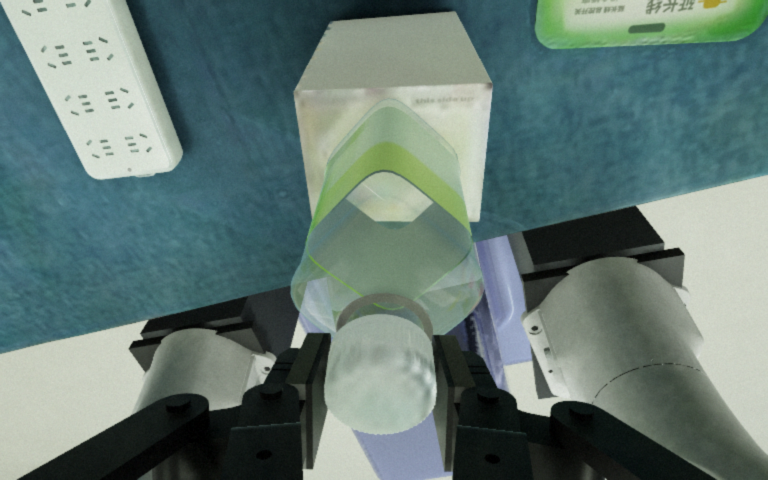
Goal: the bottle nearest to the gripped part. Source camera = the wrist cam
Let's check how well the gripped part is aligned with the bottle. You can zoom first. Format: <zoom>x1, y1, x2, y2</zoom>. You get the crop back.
<zoom>240, 240, 440, 440</zoom>
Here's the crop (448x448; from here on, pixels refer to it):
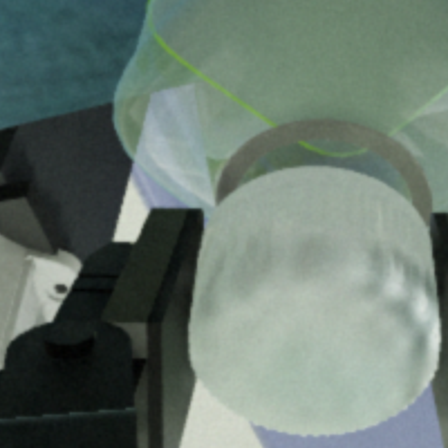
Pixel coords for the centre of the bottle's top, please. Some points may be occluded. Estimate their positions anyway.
(323, 208)
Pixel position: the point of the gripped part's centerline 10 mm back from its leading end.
(314, 310)
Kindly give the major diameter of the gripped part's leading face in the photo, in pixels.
232
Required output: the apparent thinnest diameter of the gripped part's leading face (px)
174
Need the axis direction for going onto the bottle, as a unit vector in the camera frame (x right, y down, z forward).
[0.03, -0.55, 0.84]
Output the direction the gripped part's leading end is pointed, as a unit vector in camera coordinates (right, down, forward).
[0.01, -0.50, 0.86]
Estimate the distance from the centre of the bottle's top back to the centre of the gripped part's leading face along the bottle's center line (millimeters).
11.3
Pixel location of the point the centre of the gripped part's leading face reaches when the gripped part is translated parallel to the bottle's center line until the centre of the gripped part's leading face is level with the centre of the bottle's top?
(319, 199)
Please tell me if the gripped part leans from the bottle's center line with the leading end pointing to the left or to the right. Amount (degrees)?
1.0° left
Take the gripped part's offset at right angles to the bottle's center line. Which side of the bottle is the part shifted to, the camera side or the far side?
The camera side, 1.8 mm.
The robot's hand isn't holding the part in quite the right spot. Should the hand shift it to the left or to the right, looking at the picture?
It should shift it to the right.
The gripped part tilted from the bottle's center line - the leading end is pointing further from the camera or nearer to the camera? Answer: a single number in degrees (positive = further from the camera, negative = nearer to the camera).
3.2
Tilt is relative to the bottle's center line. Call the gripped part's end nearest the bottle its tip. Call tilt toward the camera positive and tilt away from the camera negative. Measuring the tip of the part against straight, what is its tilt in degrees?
-3.2°
